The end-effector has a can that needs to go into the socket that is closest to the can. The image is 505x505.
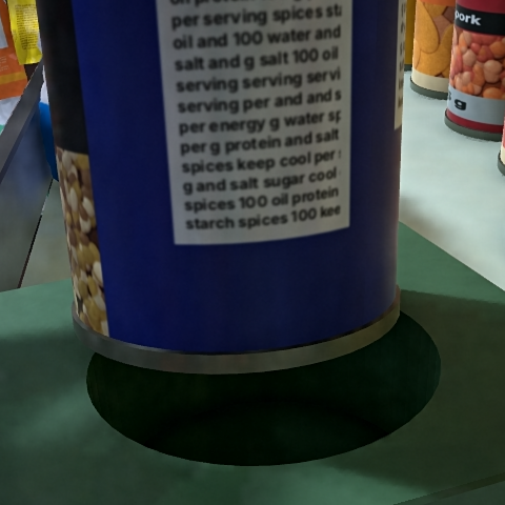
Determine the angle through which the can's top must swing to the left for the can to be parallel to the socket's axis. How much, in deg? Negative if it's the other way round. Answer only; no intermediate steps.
1
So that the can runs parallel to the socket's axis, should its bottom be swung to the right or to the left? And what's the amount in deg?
1° right
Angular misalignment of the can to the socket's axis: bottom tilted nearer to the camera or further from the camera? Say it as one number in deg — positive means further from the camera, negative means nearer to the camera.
-8
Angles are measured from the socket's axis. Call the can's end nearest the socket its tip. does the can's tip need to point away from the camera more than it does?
yes
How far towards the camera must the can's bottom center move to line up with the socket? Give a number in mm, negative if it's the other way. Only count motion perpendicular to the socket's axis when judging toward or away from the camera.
8
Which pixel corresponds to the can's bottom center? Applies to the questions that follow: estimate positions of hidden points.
(235, 308)
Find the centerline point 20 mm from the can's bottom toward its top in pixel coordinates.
(229, 185)
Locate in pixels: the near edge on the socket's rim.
(269, 465)
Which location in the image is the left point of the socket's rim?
(87, 368)
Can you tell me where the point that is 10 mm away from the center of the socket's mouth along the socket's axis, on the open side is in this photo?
(258, 302)
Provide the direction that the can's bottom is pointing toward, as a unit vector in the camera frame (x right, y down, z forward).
[0.06, 0.90, 0.42]
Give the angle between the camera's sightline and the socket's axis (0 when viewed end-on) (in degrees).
59
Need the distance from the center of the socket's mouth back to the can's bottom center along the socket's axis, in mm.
5
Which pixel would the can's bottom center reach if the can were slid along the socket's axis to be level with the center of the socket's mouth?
(236, 335)
